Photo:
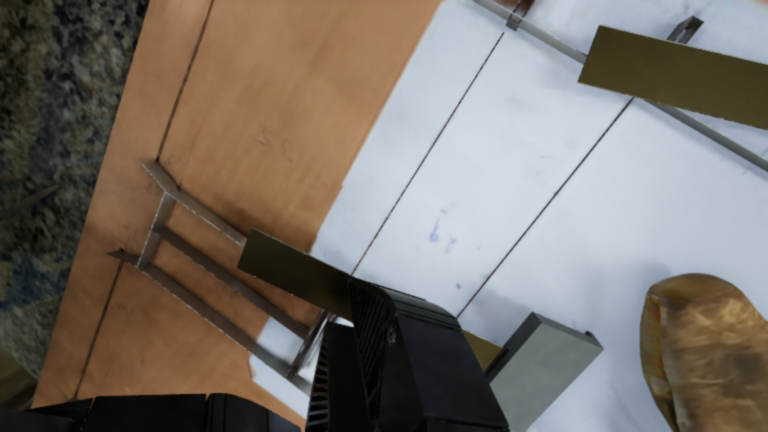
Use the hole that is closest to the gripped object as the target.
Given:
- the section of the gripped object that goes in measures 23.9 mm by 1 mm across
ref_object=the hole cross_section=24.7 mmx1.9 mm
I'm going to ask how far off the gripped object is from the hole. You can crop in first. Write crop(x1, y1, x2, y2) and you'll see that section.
crop(450, 310, 550, 410)
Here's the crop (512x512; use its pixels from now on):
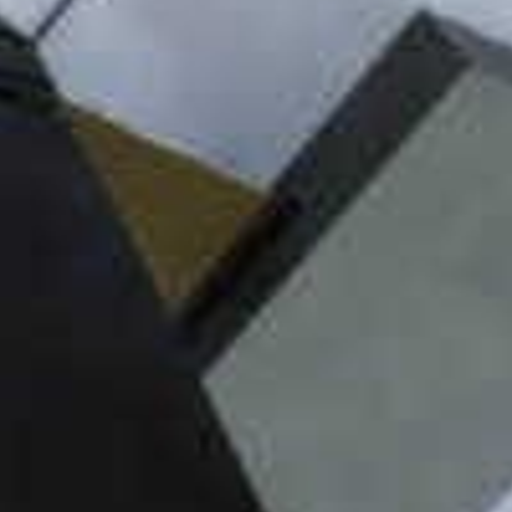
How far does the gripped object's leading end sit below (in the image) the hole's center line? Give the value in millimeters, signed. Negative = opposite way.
-0.4
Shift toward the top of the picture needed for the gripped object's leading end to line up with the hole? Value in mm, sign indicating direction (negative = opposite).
-0.4
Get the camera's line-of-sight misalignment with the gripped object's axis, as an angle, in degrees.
60
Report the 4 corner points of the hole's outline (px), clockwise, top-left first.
(293, 190), (303, 205), (155, 381), (147, 364)
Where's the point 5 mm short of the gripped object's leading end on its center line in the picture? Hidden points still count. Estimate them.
(158, 255)
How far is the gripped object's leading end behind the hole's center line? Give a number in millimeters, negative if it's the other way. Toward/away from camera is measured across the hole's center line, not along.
0.1
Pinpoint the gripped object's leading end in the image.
(202, 276)
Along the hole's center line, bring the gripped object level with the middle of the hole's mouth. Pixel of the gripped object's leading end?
(223, 283)
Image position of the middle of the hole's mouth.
(223, 287)
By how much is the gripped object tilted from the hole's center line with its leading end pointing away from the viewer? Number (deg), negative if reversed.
-12
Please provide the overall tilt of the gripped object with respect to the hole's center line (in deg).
14
